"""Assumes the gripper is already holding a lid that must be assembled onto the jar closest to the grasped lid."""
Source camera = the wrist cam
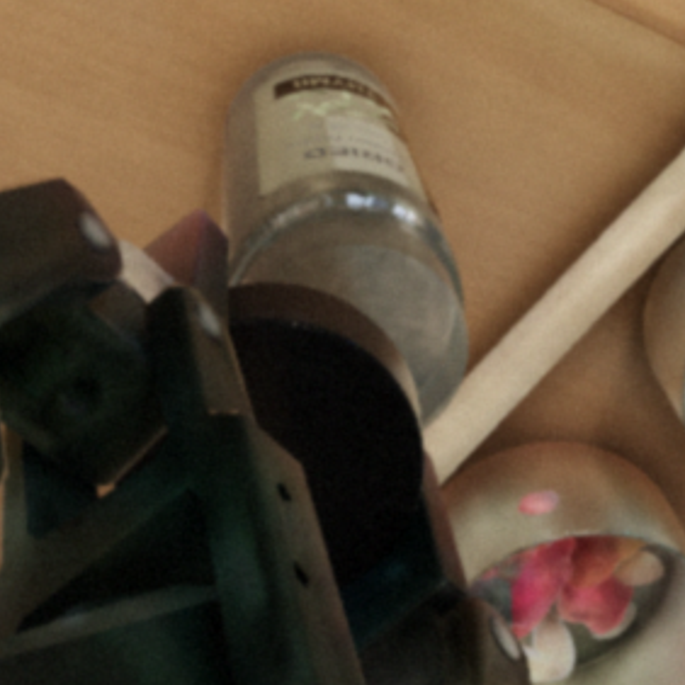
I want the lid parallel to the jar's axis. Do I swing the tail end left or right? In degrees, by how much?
4° right
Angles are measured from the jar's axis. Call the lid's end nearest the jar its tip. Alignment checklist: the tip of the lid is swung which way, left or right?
right
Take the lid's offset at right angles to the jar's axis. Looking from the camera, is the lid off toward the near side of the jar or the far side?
Far side
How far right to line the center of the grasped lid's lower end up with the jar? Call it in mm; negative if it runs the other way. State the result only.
13.0
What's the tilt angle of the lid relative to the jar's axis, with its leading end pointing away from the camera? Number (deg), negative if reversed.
4
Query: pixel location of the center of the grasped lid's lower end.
[270, 420]
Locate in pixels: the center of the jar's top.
[351, 353]
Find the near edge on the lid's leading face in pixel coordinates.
[254, 281]
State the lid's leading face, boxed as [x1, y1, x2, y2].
[122, 281, 419, 554]
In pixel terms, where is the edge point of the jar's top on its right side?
[469, 337]
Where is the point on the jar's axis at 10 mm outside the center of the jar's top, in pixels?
[359, 394]
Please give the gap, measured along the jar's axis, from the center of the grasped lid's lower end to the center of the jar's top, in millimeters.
5.8
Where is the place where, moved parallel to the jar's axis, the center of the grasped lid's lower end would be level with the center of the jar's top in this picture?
[269, 396]
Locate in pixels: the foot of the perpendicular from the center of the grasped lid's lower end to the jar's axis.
[355, 376]
